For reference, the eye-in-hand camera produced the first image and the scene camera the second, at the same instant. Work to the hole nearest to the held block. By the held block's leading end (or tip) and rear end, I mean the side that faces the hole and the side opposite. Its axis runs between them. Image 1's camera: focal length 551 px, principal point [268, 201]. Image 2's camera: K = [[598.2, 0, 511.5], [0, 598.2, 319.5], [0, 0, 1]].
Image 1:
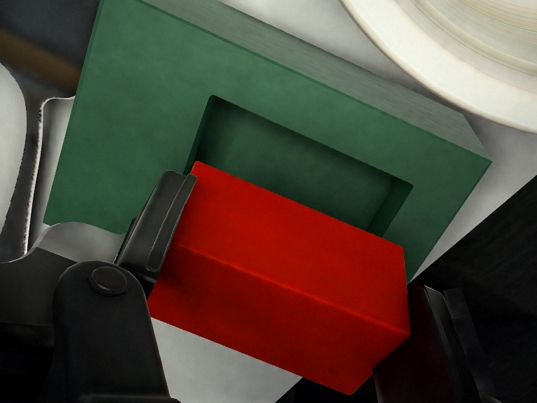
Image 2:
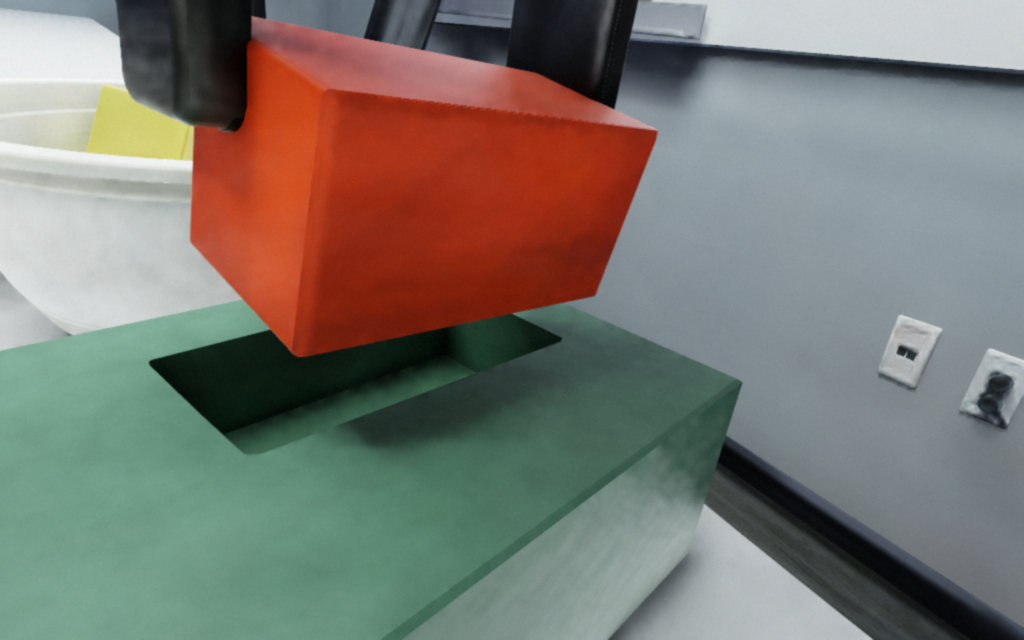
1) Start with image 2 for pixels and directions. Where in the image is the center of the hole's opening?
[380, 349]
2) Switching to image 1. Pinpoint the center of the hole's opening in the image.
[289, 189]
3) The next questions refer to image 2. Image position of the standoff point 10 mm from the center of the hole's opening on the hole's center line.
[381, 294]
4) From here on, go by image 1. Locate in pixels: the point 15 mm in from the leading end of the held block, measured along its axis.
[273, 280]
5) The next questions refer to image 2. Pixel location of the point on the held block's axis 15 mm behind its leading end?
[445, 184]
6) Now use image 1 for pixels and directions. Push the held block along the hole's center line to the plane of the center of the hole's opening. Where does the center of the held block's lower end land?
[286, 212]
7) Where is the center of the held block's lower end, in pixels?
[280, 239]
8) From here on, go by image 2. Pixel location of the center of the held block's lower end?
[422, 275]
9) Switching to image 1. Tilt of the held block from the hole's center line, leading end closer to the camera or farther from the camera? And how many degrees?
12° closer
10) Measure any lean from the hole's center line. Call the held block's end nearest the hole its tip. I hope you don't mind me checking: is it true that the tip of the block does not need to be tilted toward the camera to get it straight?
Yes
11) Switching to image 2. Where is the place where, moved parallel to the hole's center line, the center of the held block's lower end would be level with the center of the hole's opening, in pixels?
[417, 362]
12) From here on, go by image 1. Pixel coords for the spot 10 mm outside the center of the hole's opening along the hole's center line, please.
[286, 204]
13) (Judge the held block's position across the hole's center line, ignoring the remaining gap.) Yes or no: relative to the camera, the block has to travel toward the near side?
Yes
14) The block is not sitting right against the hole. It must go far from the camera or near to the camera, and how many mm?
Near to the camera, by 7.6 mm.
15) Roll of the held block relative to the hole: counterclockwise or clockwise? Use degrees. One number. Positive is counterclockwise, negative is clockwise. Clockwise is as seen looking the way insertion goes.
-1
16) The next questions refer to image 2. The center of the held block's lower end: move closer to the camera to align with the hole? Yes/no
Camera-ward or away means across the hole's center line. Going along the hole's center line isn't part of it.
No
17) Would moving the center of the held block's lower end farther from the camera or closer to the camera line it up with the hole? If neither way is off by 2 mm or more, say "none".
Farther
